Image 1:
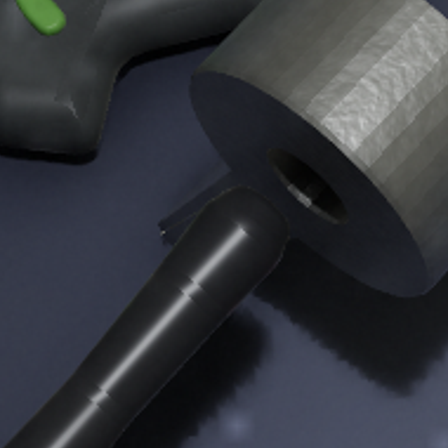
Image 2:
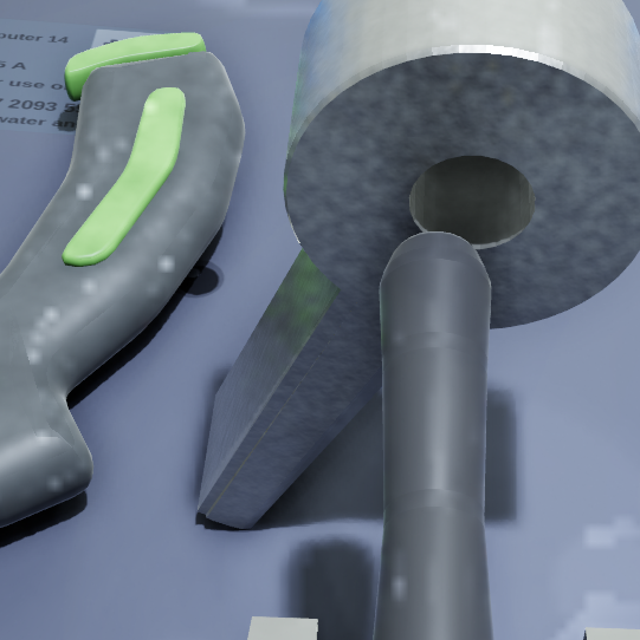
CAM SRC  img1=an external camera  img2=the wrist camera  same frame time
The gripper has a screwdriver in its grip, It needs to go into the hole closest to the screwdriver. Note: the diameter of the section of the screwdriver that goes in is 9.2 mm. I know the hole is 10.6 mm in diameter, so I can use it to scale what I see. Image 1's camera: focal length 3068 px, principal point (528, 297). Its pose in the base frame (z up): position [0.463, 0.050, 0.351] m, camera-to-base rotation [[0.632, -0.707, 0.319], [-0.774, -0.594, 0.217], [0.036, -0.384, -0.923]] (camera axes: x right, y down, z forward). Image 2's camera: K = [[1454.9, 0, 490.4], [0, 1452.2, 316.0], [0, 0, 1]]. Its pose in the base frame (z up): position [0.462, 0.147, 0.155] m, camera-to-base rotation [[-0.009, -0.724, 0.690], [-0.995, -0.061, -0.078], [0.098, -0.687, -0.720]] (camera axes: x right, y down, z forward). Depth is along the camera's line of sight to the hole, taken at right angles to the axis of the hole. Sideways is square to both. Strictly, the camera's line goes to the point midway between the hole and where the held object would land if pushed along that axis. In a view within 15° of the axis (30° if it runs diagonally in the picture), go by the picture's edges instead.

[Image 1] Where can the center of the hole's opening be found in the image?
(307, 186)

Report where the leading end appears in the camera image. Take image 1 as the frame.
(270, 200)

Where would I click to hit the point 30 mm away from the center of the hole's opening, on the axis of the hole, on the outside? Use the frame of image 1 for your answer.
(103, 402)

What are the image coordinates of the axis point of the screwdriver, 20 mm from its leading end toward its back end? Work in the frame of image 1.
(141, 350)

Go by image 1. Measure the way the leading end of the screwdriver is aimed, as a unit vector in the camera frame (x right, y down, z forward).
[0.62, -0.75, 0.23]

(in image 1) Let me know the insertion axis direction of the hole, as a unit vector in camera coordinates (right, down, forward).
[0.63, -0.71, 0.32]

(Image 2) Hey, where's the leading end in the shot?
(435, 248)

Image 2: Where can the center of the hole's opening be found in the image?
(472, 204)

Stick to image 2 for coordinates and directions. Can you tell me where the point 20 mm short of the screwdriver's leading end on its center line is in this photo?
(434, 447)

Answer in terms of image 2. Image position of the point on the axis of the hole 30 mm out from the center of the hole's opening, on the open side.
(472, 489)

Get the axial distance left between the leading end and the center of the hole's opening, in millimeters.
2.5

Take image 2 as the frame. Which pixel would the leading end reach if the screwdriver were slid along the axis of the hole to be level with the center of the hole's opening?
(436, 228)

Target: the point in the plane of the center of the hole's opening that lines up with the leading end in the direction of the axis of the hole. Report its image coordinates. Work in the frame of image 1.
(287, 182)

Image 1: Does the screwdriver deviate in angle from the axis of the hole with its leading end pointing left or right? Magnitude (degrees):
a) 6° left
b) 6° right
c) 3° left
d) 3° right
c

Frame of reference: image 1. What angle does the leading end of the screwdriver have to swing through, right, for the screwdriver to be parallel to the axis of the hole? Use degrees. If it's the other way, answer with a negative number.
3

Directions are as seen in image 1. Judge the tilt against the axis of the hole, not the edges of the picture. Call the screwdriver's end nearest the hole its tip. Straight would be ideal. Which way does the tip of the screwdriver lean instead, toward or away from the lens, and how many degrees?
Toward the lens, 5°

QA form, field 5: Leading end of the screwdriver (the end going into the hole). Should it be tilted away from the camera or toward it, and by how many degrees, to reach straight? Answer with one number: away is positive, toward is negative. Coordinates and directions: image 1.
5°

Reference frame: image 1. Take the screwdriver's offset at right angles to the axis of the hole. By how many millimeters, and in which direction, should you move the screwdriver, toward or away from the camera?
3.8 mm toward the camera

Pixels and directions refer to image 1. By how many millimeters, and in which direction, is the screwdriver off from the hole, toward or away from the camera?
3.8 mm away from the camera
